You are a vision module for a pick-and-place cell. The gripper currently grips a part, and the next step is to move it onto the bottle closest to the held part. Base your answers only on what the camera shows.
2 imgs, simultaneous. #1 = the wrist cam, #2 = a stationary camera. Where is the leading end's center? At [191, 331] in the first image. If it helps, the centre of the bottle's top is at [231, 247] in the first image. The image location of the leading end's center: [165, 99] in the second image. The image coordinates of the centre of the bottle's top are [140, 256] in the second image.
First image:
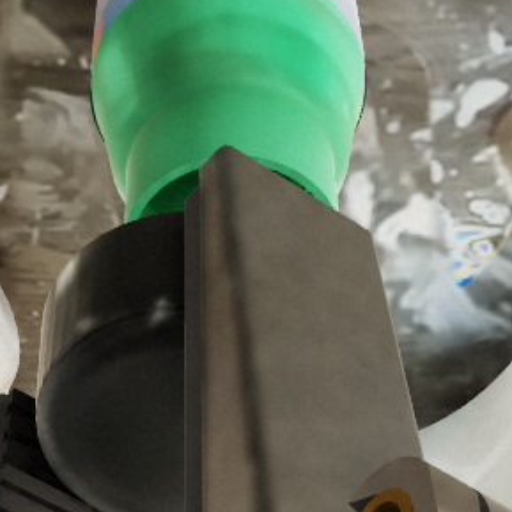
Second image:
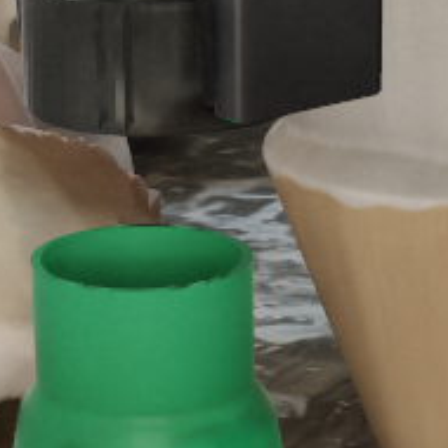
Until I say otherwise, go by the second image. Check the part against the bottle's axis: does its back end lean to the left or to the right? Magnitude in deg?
0°
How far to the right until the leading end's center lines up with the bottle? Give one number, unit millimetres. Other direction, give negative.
-3.7
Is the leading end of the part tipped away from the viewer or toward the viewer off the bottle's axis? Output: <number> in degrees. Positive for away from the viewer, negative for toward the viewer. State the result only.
0
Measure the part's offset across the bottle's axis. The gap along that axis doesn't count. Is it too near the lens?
No
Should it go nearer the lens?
Yes
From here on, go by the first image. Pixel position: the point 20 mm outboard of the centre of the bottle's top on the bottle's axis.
[234, 347]
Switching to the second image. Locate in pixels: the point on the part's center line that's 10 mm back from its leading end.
[162, 22]
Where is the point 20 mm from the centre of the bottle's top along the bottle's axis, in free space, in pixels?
[135, 104]
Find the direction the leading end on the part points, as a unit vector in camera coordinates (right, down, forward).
[0.08, 0.96, 0.25]
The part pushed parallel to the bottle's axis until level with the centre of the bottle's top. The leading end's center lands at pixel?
[169, 246]
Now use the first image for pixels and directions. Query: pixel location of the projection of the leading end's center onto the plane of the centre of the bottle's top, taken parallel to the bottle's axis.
[192, 234]
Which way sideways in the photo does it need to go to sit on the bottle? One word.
right
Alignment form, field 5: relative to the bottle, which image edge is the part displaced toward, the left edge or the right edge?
Left edge
